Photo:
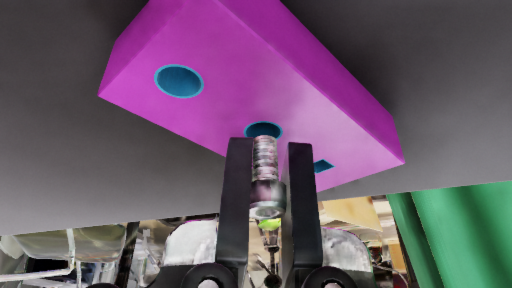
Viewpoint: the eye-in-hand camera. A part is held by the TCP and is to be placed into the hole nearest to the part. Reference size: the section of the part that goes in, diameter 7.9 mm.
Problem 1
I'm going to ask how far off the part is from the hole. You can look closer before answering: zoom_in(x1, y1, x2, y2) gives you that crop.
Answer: zoom_in(170, 70, 340, 240)
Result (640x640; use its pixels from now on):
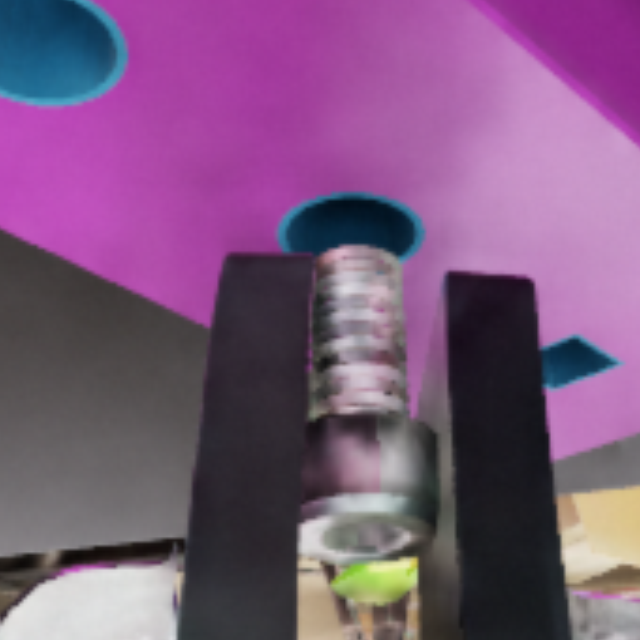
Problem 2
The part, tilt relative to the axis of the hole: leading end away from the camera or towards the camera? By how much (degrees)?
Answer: 0°
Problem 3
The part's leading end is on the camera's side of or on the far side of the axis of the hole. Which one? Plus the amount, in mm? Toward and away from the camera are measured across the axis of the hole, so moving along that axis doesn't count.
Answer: Camera's side, 3 mm
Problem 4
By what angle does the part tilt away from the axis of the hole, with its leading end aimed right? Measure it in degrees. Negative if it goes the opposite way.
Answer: -1
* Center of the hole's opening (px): (350, 235)
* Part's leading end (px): (355, 271)
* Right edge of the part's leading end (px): (402, 270)
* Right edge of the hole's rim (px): (416, 234)
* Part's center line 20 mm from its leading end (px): (362, 494)
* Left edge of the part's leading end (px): (308, 272)
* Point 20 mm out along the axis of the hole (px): (353, 442)
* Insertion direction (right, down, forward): [0.00, -0.85, 0.53]
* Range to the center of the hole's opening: 10.7 cm
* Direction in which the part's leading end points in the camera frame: [-0.01, -0.85, 0.53]
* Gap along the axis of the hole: 5 mm
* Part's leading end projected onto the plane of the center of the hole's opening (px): (354, 218)
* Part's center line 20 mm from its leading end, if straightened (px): (359, 494)
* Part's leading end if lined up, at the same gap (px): (351, 288)
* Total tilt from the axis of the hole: 1°
